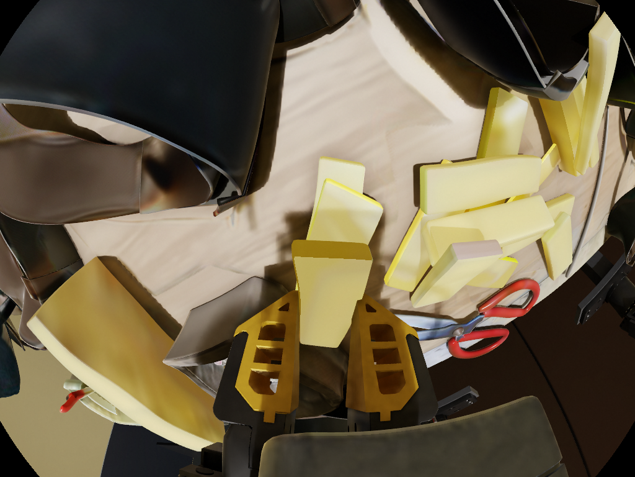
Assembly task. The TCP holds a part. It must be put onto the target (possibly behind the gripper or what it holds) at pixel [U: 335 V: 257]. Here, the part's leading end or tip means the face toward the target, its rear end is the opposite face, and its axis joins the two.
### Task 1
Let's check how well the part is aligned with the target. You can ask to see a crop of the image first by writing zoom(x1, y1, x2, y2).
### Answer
zoom(200, 110, 480, 390)
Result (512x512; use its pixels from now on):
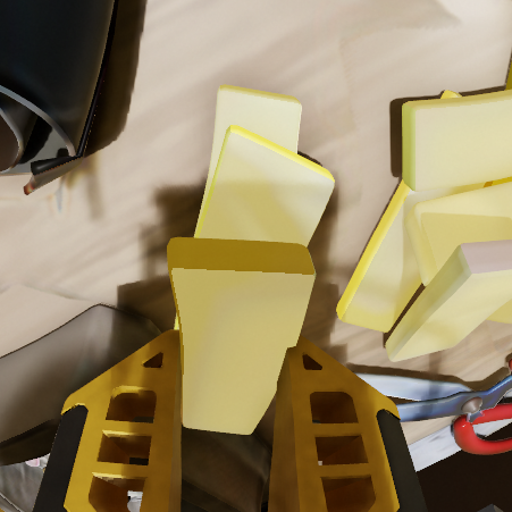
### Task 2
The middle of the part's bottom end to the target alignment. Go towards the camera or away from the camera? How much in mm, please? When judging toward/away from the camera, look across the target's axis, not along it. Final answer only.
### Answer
Towards, 20 mm
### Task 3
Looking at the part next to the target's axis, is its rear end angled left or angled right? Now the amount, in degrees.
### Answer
Left, 6°
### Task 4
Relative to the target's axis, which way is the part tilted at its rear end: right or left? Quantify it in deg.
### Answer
Left, 6°
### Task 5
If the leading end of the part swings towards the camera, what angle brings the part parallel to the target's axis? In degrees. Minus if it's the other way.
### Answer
-13
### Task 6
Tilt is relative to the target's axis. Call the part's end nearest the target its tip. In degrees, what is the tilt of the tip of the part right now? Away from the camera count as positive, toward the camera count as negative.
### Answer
-13°
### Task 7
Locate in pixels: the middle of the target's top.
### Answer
(247, 269)
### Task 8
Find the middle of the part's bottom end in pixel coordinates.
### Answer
(229, 350)
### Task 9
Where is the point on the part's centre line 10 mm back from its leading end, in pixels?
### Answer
(229, 380)
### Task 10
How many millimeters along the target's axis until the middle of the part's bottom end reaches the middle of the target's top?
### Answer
12 mm
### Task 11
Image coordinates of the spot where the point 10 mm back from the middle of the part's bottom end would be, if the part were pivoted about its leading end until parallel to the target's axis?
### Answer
(231, 375)
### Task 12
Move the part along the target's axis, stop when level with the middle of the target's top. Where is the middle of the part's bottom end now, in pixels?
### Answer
(226, 323)
